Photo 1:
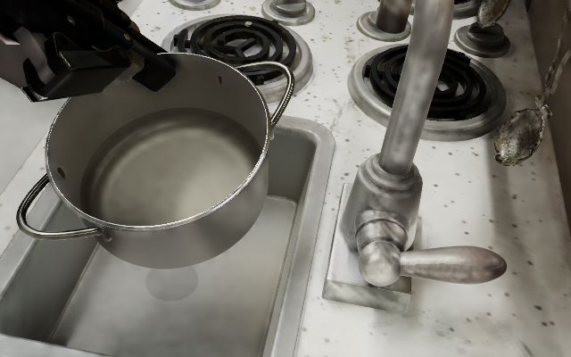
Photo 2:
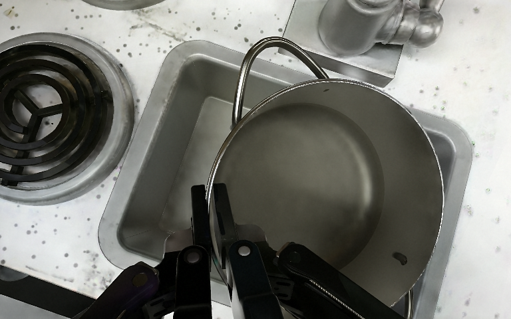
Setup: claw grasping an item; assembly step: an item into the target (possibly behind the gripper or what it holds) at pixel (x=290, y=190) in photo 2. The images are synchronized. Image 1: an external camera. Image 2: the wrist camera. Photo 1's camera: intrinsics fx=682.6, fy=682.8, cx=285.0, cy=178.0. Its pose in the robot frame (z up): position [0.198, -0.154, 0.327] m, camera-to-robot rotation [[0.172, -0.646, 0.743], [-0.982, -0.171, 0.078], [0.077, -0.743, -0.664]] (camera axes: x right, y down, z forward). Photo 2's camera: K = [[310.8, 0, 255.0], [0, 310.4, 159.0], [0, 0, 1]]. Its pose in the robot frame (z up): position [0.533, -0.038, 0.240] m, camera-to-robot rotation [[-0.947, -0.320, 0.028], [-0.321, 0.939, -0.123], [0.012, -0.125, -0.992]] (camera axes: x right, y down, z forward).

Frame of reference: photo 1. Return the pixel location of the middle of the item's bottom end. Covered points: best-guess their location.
[178, 193]
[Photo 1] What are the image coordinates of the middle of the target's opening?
[180, 213]
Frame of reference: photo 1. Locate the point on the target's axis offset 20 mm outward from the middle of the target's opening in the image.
[179, 191]
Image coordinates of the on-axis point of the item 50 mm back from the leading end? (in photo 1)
[162, 145]
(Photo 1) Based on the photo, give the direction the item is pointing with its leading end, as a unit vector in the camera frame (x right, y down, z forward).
[0.06, 0.58, 0.81]
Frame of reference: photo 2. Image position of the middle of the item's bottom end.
[295, 190]
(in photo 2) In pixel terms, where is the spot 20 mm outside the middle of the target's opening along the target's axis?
[294, 189]
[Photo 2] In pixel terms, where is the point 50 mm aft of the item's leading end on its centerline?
[326, 203]
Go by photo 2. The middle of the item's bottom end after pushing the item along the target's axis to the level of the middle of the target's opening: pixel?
[291, 191]
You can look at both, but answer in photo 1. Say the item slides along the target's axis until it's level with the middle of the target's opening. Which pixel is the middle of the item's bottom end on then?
[179, 214]
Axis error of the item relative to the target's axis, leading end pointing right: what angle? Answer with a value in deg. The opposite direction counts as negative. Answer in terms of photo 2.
-11
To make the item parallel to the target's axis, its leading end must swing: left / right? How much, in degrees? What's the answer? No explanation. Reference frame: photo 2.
Right, 11°
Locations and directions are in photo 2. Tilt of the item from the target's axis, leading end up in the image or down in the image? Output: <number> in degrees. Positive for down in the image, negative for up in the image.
-10
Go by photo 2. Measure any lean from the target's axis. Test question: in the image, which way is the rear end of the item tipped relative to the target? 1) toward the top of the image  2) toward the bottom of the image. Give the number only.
2
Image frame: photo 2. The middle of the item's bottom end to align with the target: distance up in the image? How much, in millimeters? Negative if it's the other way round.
+0.7
